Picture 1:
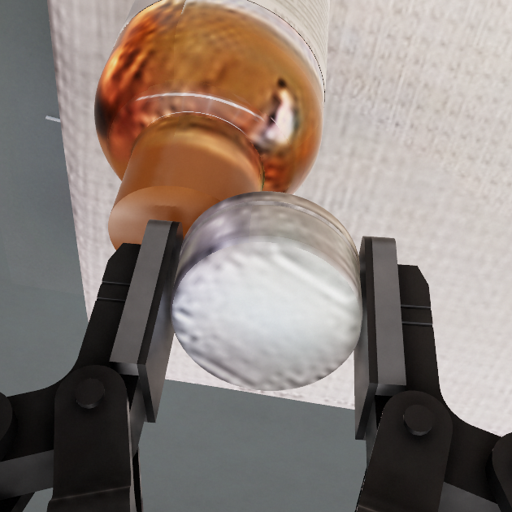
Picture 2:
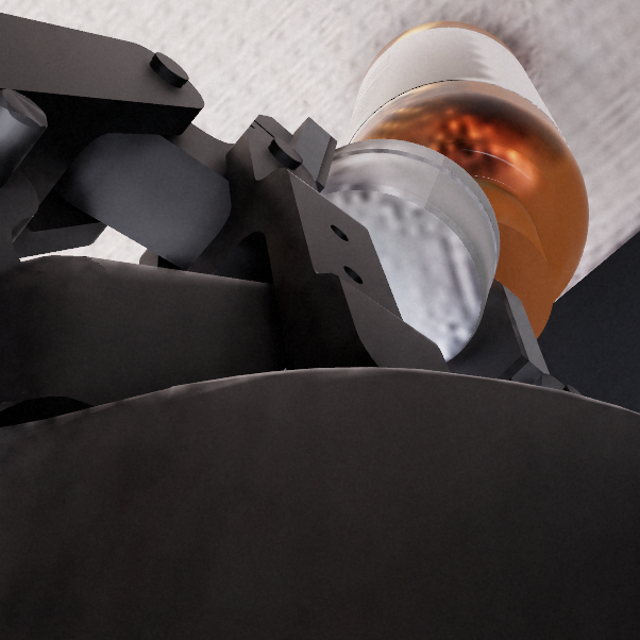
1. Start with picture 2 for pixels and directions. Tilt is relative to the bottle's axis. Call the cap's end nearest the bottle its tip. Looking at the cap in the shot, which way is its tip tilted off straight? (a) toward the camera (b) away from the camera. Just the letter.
a
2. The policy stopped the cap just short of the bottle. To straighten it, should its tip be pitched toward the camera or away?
Its tip should be pitched away from the camera.
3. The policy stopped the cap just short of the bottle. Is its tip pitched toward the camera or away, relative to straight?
Its tip is pitched toward the camera.
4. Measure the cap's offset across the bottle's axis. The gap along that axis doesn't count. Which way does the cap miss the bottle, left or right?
left
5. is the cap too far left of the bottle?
yes
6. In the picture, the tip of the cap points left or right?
right
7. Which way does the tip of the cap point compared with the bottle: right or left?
Right
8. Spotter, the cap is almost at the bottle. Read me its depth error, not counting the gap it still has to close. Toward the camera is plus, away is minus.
+17 mm
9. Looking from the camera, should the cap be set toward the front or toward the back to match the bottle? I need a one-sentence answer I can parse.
It should be set toward the back.
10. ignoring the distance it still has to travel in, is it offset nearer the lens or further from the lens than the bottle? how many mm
nearer the lens, 17 mm
